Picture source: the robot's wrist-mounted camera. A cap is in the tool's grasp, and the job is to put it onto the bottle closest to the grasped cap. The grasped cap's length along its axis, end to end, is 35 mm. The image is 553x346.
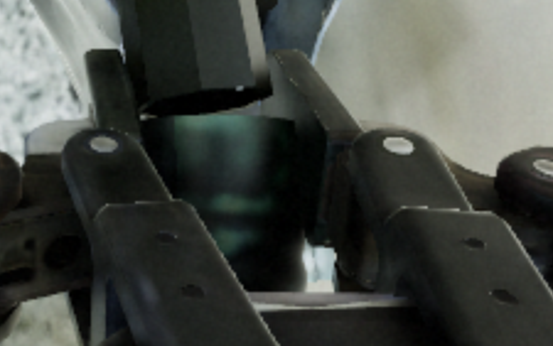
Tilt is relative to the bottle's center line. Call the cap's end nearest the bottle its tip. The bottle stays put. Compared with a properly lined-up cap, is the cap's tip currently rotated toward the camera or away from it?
The tip is rotated 3° toward the camera.
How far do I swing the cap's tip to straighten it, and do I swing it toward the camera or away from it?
3°, away from the camera
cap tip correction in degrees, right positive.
-7
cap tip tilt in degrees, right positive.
7
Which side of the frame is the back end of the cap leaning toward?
Left
